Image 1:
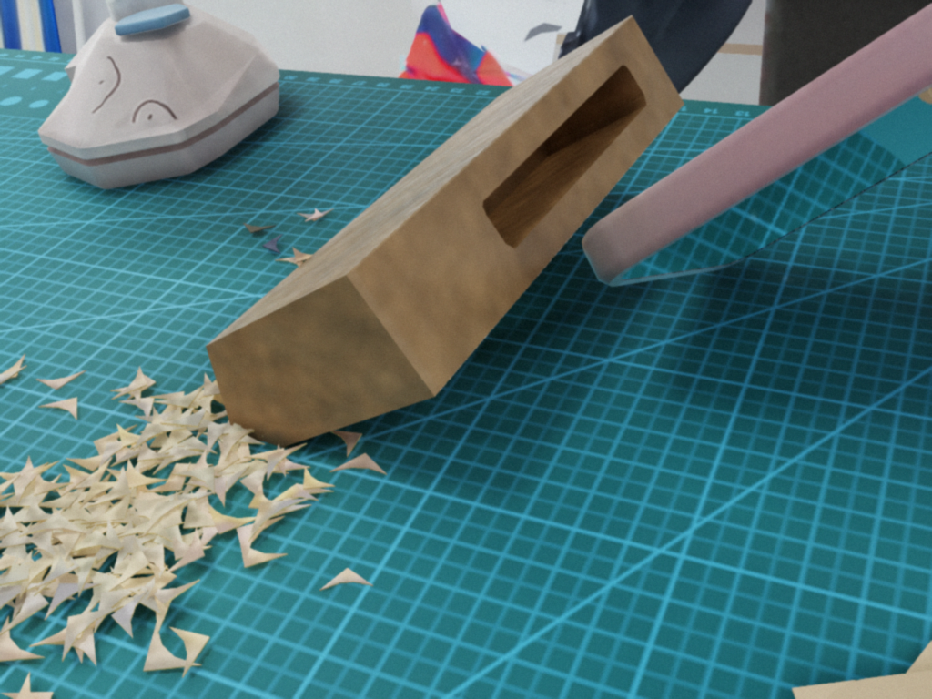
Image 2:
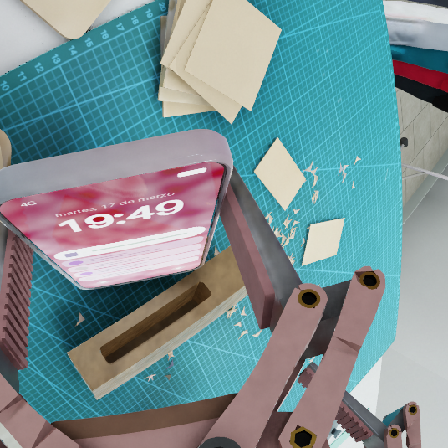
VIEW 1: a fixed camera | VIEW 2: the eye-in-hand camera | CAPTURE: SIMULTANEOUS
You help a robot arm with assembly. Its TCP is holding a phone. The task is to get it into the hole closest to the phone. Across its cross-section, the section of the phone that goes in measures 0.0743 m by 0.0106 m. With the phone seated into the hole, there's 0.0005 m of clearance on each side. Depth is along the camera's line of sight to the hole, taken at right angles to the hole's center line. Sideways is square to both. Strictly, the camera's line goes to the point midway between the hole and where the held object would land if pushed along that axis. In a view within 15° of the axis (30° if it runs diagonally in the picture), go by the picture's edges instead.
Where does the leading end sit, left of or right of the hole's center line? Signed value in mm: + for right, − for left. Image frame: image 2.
-14.4

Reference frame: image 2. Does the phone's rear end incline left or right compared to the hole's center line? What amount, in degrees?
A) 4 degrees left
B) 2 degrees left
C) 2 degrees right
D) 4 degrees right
A

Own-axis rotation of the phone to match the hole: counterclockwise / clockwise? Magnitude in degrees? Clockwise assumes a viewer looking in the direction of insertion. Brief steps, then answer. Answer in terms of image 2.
Across its leading end, its midline runs from (89, 281) to (192, 262)
Matched to the hole, that would run from (97, 302) to (182, 242)
So it's rolled about 25° clockwise
So: 25 degrees counterclockwise

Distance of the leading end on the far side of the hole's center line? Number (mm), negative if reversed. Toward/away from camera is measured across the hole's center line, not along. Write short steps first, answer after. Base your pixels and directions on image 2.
Image 2: leading end at (140, 272), hole at (157, 321)
Image 1: leading end at (653, 259), hole at (574, 147)
Let g be the gap along the axis, d the offset away from image 2's camera, and s the offset to the right in image 2
s ≈ -14.4 mm
In image 2 it looks 25.9 mm out along the axis: 0.29 g + 0.95 d + 0.09 s = 25.9
In image 1 it looks 4.8 mm out along the axis: 0.83 g - 0.31 d - 0.47 s = 4.8
Solving: g = 7.5 mm, d = 26.3 mm
So: 26.3

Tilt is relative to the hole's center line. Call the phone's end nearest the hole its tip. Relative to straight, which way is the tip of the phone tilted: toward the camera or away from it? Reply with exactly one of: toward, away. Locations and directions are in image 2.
away

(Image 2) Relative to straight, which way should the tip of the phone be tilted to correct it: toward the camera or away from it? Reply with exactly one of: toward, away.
toward
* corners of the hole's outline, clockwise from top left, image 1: (479, 204), (624, 62), (648, 102), (511, 252)
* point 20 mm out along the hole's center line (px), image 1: (645, 110)
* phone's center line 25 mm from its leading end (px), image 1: (750, 201)
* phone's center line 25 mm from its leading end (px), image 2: (137, 263)
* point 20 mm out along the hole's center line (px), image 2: (160, 311)
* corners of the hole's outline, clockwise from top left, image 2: (97, 348), (201, 280), (213, 294), (109, 365)
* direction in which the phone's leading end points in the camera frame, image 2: [0.09, 0.43, 0.90]
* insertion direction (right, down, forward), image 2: [-0.02, 0.60, 0.80]
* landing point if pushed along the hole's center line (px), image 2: (140, 277)
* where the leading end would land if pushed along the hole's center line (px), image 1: (627, 270)
